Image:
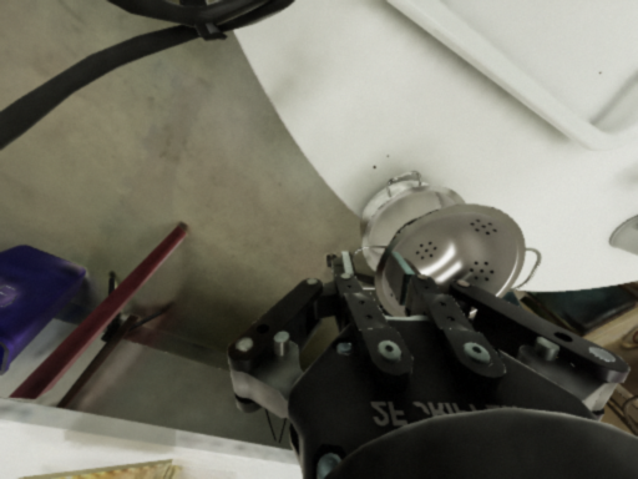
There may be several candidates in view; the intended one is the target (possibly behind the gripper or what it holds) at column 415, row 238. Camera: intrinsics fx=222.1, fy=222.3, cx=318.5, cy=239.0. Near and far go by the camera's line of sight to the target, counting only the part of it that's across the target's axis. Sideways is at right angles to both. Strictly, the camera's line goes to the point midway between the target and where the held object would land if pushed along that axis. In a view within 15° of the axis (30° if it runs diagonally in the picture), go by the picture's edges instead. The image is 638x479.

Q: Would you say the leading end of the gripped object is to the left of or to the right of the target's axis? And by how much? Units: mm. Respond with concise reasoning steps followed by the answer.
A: Leading end at (422, 246), target at (415, 238)
Gap along the axis ≈ 18.4 mm
Pushed straight in, it lands at (413, 235)
Its miss has a component of 0.3 px to the left
Scale that way ≈ 1.14 px/mm
Offset = 0.3 / 1.14 = 0.3 mm
Final answer: Left, 0.3 mm

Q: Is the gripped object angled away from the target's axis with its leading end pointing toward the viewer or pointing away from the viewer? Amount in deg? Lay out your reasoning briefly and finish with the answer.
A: If it were straight, the gripped object would be seen about 43° from end-on
It's seen about 37° from end-on
Its rear end leans 43 - 37 = 6° toward the viewer, so its leading end points away from the viewer
Final answer: Away, 6 degrees

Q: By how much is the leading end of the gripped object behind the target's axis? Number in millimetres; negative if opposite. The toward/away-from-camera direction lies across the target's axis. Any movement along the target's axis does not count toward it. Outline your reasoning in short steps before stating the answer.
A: Leading end at (422, 246), target at (415, 238)
Gap along the axis ≈ 18.4 mm
Pushed straight in, it lands at (413, 235)
Its miss has a component of 3.5 px toward the viewer
Scale that way ≈ 0.85 px/mm
Offset = 3.5 / 0.85 = 4.1 mm
Final answer: -4.1
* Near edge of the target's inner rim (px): (387, 207)
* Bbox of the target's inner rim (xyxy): [367, 191, 464, 276]
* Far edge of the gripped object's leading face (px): (440, 266)
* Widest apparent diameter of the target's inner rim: 104 px
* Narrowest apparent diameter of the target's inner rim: 76 px
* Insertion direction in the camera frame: [-0.08, -0.51, 0.86]
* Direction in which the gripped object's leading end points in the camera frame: [-0.01, -0.44, 0.90]
